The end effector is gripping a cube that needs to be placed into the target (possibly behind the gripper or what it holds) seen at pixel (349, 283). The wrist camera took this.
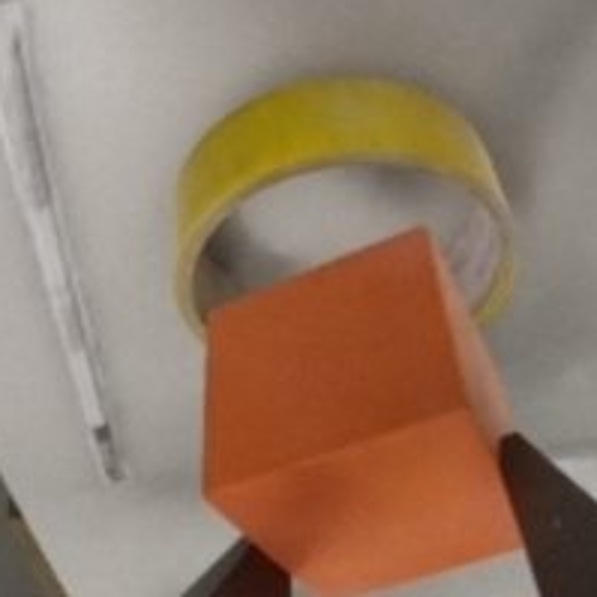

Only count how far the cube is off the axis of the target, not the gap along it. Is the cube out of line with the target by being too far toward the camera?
Yes
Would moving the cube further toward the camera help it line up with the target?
No
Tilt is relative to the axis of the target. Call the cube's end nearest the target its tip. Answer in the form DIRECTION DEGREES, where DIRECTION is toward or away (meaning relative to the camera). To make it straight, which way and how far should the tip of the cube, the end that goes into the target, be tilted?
toward 6
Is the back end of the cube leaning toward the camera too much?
Yes
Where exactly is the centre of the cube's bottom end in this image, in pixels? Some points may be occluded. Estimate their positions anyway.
(361, 342)
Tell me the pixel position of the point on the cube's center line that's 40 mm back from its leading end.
(381, 492)
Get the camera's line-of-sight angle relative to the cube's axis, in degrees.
47°
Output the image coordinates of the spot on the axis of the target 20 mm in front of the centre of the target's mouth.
(360, 345)
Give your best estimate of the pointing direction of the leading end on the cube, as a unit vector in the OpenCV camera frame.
[-0.07, -0.77, 0.63]
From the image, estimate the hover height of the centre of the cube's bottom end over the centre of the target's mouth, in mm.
26.5 mm
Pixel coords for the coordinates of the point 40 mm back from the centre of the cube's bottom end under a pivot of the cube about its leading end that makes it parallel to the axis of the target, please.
(388, 501)
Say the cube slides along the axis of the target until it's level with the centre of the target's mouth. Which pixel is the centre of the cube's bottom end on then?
(346, 258)
